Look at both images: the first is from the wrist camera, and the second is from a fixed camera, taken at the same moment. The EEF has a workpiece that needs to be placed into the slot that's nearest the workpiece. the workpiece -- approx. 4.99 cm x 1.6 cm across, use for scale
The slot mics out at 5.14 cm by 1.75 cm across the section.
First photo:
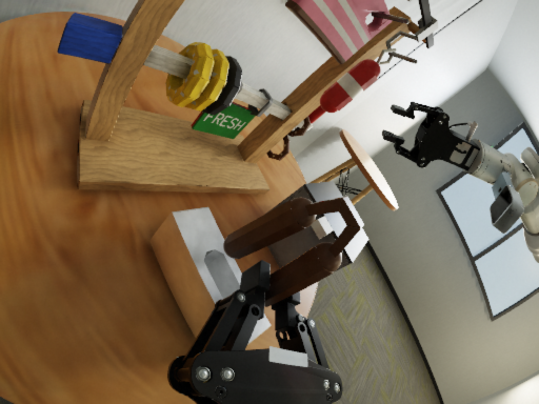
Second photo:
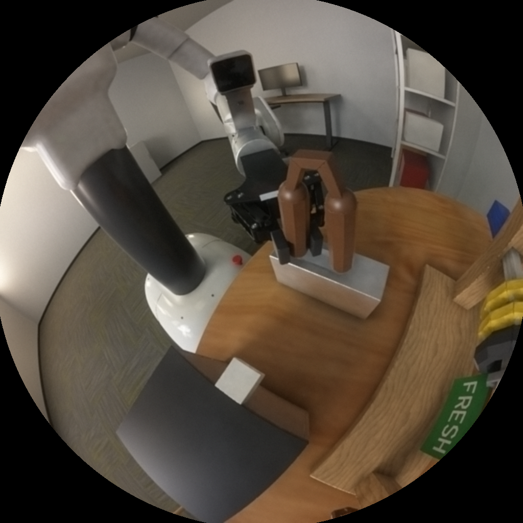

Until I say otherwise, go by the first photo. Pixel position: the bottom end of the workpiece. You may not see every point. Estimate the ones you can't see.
(241, 274)
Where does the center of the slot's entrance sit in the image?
(229, 286)
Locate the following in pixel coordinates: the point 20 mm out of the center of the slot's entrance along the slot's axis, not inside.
(248, 276)
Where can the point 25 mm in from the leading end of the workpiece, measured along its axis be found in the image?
(268, 260)
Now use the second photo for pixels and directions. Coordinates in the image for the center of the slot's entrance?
(319, 256)
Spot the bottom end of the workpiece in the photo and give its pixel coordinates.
(319, 260)
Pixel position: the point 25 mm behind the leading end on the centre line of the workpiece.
(318, 238)
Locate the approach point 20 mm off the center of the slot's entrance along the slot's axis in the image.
(319, 240)
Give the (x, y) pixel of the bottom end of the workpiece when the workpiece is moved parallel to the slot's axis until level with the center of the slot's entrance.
(318, 265)
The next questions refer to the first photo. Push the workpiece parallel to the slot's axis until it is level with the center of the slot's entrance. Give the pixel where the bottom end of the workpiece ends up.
(234, 277)
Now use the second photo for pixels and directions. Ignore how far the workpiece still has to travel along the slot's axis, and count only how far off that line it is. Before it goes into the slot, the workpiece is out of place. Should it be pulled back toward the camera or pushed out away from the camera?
Pushed out
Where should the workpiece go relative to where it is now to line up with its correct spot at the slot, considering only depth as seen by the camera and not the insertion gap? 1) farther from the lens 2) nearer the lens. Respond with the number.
1
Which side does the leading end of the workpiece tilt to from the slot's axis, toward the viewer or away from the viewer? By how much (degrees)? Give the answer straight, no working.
1.3 degrees away
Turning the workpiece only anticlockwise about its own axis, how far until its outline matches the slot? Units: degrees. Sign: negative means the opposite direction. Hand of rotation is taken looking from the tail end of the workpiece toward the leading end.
-1.8
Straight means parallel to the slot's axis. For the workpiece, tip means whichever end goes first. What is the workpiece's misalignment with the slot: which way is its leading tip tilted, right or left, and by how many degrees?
Right, 1.6 degrees
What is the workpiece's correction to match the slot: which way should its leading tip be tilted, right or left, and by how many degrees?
Left, 1.6 degrees
